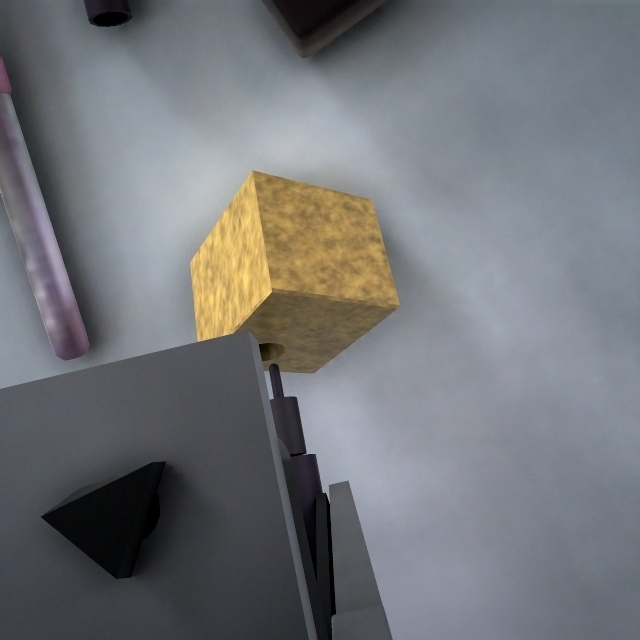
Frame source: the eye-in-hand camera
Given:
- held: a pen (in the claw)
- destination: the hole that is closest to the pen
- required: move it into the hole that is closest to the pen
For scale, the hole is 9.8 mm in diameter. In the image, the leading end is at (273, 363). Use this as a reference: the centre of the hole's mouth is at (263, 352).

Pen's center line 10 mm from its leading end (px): (280, 408)
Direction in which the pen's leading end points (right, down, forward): [-0.19, -0.94, 0.28]
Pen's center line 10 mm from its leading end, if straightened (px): (279, 407)
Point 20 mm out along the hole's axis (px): (276, 441)
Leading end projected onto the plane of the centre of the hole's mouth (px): (271, 351)
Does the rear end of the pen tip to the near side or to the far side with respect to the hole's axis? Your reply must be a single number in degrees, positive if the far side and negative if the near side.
9
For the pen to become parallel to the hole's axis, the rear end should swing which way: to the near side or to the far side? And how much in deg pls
9° to the near side
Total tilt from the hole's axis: 9°
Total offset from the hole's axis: 1.8 mm
